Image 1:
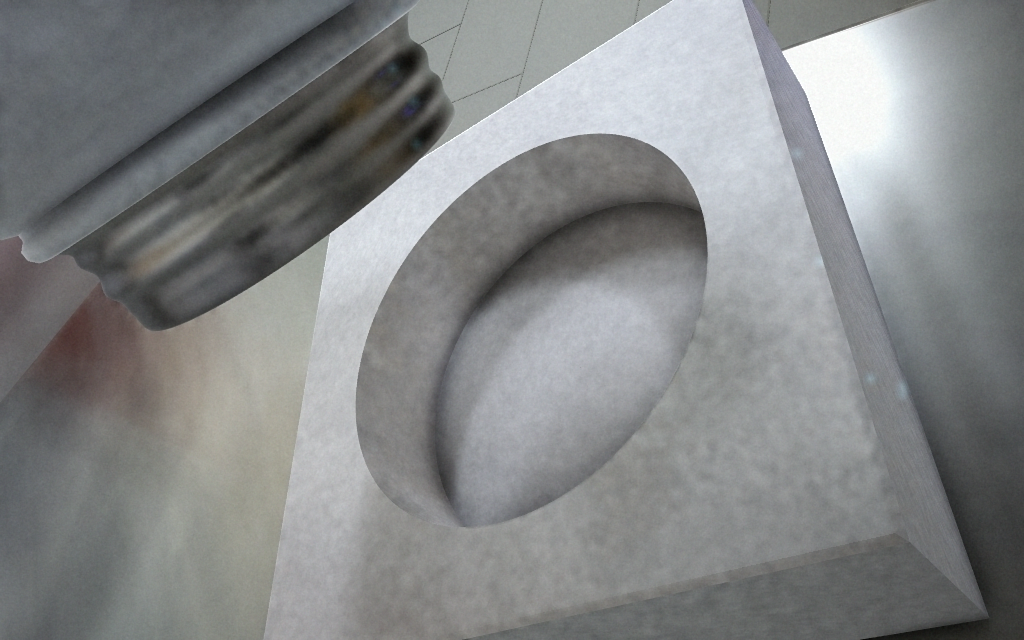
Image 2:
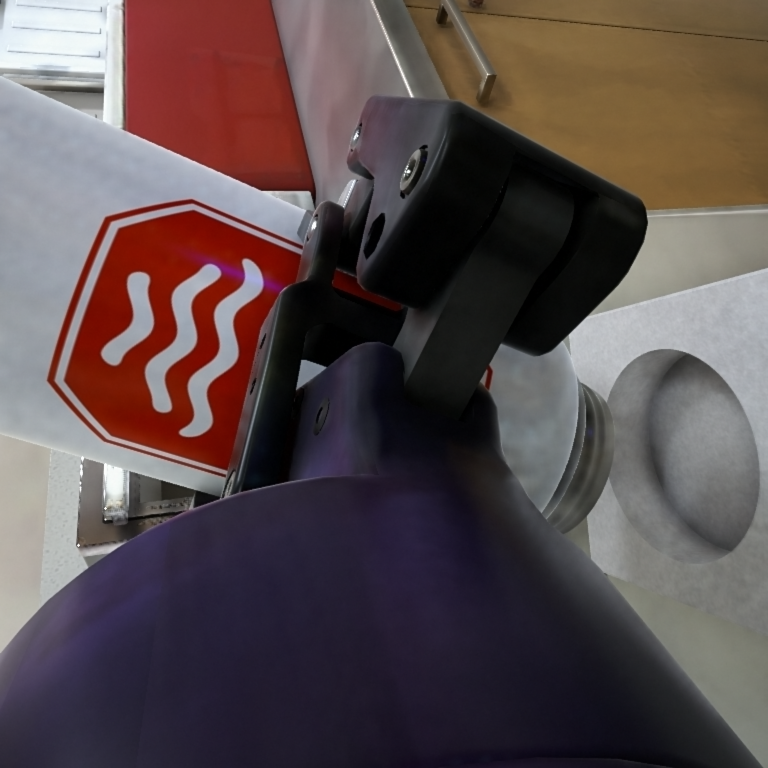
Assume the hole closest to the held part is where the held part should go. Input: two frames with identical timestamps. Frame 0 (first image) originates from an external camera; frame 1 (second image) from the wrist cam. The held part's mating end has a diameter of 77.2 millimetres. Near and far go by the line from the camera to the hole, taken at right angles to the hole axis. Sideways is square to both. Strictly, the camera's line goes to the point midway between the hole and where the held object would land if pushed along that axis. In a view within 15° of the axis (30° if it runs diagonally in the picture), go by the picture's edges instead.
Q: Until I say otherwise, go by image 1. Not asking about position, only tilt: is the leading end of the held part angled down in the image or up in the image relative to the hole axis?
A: Down
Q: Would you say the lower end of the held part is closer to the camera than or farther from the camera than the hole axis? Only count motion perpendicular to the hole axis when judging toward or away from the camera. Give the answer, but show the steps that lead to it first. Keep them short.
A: Image 1: leading end at (303, 213), hole at (507, 312)
Image 2: leading end at (560, 461), hole at (668, 454)
Let g be the gap along the axis, d the offset away from image 1's camera, and s the offset downward in image 1
s ≈ 6.4 mm
In image 1 it looks 34.6 mm out along the axis: 0.77 g + 0.64 d - 0.02 s = 34.6
In image 2 it looks -2.8 mm across the axis (down is positive): -0.84 d + 0.55 s = -2.8
Solving: g = 38.8 mm, d = 7.5 mm
So: Farther
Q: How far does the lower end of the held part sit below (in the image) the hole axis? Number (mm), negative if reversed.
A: 6.4
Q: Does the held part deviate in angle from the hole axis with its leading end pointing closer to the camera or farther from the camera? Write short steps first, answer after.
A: If it were straight, the held part would be seen about 66° from end-on
It's seen about 82° from end-on
Its rear end leans 82 - 66 = 16° farther from the camera, so its leading end points closer to the camera
So: Closer
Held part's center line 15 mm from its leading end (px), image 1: (240, 130)
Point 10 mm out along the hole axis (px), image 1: (471, 285)
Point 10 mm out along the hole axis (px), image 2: (645, 457)
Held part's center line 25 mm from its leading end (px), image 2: (502, 440)
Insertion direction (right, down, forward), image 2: [0.96, -0.08, 0.28]
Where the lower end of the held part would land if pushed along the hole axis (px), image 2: (649, 449)
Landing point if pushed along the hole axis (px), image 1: (465, 325)
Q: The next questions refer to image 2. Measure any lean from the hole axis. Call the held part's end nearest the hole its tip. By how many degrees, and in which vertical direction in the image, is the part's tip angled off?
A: 23° down
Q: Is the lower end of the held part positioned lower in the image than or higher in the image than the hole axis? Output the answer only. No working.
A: Higher
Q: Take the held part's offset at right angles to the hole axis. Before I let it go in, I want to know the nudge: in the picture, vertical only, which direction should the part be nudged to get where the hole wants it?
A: Down
